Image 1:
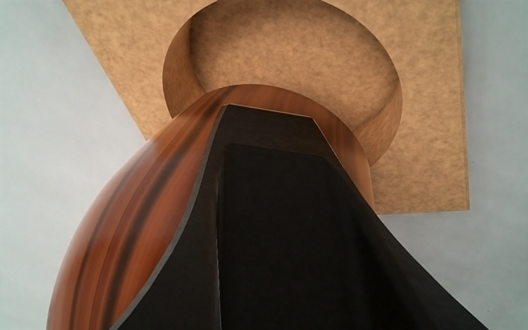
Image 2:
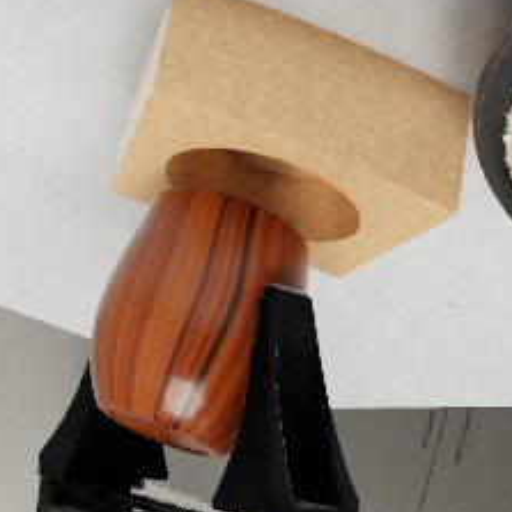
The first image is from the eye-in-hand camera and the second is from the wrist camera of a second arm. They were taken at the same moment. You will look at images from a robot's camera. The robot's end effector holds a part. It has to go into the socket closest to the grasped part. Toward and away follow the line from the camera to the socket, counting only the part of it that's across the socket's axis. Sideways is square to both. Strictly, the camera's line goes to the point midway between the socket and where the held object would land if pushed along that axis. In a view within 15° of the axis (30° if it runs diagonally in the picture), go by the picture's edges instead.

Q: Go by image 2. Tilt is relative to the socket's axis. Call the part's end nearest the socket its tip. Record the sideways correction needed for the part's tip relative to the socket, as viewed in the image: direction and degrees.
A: Left, 3.2°
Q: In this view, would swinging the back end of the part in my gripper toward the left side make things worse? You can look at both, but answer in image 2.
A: Yes
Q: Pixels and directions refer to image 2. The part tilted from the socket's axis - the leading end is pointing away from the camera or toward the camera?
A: away
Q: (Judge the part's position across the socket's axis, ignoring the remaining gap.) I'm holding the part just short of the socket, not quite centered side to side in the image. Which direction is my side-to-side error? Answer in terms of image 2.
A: Leftward.
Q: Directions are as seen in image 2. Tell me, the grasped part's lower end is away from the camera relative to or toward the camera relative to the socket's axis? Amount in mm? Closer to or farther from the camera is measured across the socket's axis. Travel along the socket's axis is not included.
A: away, 13.8 mm
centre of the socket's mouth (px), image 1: (277, 107)
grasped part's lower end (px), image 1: (269, 167)
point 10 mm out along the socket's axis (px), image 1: (271, 127)
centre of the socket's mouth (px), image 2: (262, 197)
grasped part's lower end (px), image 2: (231, 230)
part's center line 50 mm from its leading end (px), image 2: (190, 351)
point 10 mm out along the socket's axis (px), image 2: (256, 223)
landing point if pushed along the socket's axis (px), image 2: (237, 204)
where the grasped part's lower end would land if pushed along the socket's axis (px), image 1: (275, 145)
